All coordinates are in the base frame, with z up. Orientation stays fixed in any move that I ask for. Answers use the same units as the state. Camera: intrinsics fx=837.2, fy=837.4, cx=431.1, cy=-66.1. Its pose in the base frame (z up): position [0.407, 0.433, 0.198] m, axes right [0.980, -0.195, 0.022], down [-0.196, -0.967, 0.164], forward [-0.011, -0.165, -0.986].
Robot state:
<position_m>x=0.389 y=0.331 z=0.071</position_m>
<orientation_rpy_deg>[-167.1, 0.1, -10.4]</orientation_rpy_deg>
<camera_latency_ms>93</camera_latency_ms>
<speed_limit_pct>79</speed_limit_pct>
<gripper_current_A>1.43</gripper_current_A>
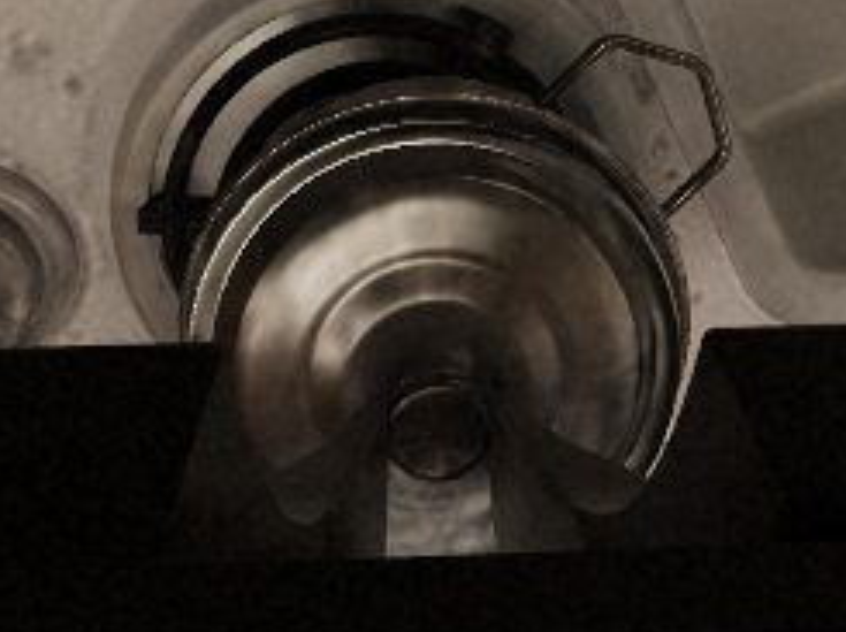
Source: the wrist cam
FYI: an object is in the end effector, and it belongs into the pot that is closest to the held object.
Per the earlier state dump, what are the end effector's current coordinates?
x=0.389 y=0.331 z=0.071
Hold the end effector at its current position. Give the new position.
x=0.389 y=0.331 z=0.071
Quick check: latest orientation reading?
[-167.1, 0.1, -10.4]
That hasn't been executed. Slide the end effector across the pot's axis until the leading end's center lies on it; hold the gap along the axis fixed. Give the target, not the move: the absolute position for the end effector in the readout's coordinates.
x=0.389 y=0.330 z=0.071
